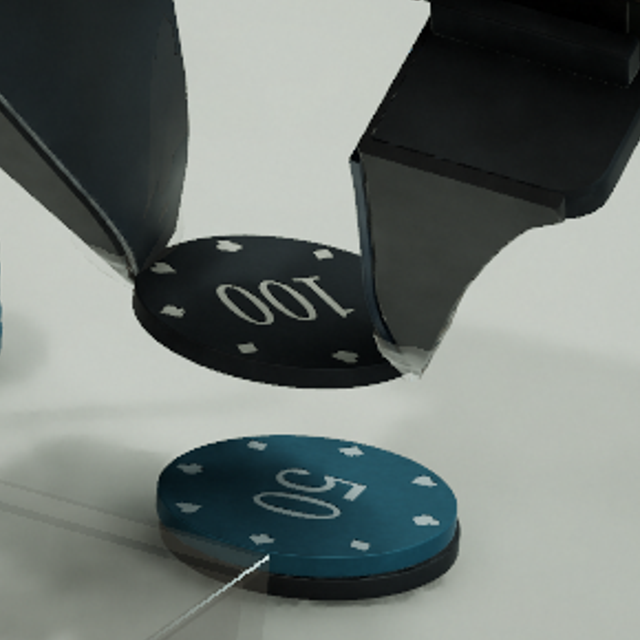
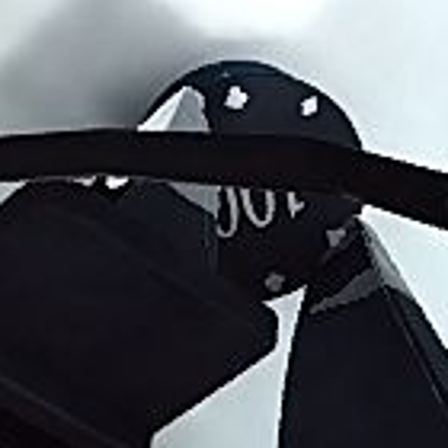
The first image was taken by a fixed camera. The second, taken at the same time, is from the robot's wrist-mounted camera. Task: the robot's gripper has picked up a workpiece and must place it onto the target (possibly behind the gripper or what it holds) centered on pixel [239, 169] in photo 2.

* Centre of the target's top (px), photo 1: (307, 493)
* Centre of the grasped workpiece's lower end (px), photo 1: (282, 320)
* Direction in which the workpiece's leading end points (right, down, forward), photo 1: [-0.12, 0.88, 0.45]
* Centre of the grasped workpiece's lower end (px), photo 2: (250, 187)
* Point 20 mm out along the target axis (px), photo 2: (270, 196)
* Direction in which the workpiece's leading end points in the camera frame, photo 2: [-0.34, -0.16, 0.93]
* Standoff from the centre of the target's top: 23.0 mm
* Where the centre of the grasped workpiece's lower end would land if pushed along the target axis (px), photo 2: (216, 157)
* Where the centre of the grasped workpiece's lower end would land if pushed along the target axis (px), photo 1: (269, 487)
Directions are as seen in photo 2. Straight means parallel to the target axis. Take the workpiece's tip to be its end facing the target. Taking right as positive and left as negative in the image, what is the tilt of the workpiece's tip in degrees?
-3°
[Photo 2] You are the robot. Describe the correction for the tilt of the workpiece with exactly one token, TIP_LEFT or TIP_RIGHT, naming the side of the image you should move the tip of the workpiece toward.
TIP_RIGHT
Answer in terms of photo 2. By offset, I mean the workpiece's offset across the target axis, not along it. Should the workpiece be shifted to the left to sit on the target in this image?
No
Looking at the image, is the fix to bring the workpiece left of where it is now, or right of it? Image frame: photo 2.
The fix is to bring it right.
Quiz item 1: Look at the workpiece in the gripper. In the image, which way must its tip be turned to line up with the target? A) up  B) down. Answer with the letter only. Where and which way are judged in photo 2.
B
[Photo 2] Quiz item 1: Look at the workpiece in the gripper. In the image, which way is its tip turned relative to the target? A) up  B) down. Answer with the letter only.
A
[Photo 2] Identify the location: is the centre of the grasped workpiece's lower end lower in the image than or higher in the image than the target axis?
Higher
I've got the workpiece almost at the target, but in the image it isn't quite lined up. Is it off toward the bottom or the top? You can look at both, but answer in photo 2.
top
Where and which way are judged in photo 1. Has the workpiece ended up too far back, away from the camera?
Yes
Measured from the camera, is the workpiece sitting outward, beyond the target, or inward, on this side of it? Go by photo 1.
Outward
